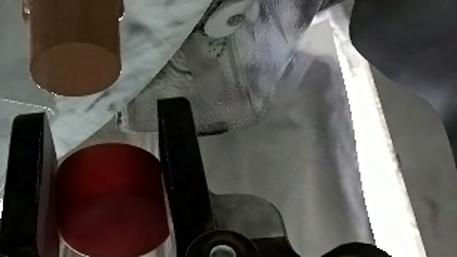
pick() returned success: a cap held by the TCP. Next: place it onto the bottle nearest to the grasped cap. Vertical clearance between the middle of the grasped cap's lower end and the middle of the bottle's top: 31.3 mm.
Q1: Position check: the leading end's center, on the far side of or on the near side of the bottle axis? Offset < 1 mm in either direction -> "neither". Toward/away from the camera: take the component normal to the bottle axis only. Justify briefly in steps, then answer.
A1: Leading end at (110, 181), bottle at (75, 71)
Gap along the axis ≈ 31.3 mm
Pushed straight on, it lands at (104, 64)
Its miss has a component of 6.1 px to the near side
Scale that way ≈ 2.45 px/mm
Offset = 6.1 / 2.45 = 2.5 mm
Answer: Near side
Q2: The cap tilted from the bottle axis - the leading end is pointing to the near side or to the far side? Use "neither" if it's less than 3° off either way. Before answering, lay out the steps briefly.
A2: Leading end at (110, 181)
10 mm back along its center line: (111, 219)
If it were straight, that would be at (112, 224)
The difference has a component of 4.0 px to the near side
At about 1.98 px/mm, that's 4.0 / 1.98 = 2.0 mm
Its tail end leans asin(2.0 / 10) = 12° that way, so its leading end points to the far side
Answer: Far side
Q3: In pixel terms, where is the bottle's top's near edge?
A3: (73, 42)
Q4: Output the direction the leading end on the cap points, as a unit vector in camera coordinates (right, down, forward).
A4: [-0.01, -0.71, 0.70]
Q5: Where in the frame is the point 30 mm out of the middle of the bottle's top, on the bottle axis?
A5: (78, 182)
